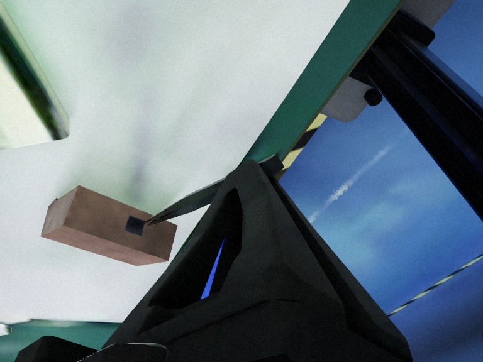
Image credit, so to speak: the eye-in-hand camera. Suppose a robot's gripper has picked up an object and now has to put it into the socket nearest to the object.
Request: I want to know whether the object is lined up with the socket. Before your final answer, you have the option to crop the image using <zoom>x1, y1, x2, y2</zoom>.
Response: <zoom>80, 150, 200, 270</zoom>
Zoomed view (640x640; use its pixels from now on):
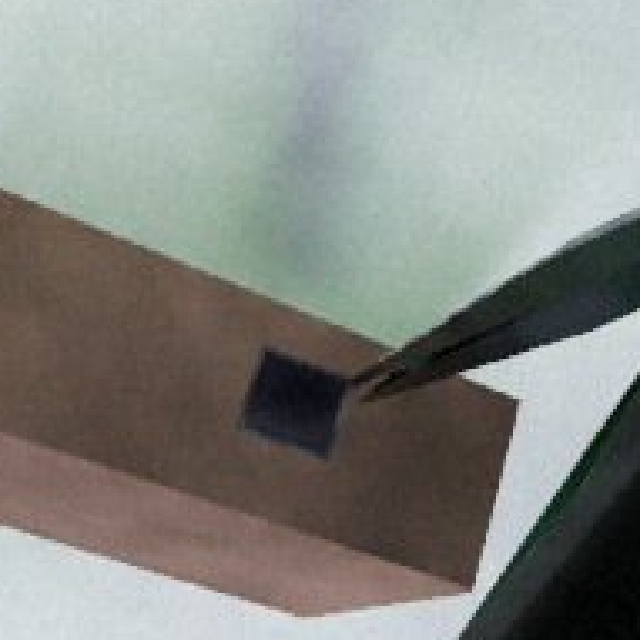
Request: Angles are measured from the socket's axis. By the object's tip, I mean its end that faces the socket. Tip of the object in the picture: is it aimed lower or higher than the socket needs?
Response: lower
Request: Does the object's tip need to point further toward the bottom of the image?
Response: No
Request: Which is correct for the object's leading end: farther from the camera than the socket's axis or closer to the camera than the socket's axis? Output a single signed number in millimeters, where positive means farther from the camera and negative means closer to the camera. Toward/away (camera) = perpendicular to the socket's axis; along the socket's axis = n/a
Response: -5.2
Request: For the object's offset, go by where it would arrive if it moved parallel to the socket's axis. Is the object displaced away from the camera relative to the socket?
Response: No
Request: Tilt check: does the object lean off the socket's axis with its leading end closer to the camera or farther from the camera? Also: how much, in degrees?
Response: 4 degrees closer
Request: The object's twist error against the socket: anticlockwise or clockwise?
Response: The twist error is clockwise.
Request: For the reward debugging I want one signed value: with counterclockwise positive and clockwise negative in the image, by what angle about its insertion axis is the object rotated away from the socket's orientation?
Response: -37°
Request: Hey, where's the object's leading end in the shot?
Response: (372, 380)
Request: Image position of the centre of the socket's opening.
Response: (295, 403)
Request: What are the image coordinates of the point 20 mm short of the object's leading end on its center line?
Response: (481, 330)
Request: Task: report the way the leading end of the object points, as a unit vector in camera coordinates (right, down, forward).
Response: [-0.68, 0.31, 0.66]
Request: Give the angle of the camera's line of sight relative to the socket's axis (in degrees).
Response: 27
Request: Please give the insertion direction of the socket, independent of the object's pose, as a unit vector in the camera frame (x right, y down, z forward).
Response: [-0.66, 0.24, 0.71]
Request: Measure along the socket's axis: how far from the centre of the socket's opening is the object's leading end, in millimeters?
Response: 27.2 mm
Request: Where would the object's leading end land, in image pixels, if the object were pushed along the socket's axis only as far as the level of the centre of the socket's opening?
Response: (255, 418)
